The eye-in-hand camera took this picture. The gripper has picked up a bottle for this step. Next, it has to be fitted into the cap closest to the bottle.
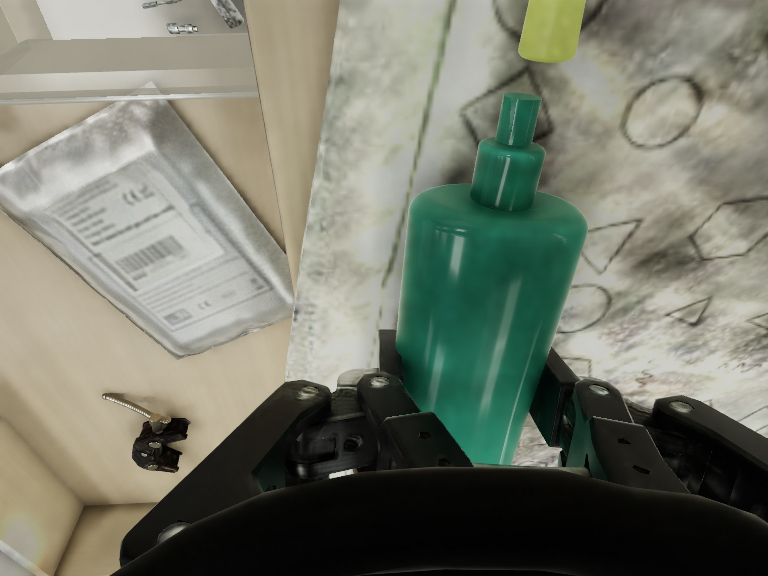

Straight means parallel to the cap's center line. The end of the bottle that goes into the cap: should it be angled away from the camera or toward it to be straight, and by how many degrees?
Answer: Toward the camera, 9°
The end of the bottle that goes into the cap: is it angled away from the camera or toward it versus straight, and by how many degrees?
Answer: Away from the camera, 9°
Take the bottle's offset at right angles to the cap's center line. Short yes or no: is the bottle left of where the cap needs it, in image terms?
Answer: Yes
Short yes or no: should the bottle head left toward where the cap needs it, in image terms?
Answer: No
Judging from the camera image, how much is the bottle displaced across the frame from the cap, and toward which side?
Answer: 3.2 mm toward the left
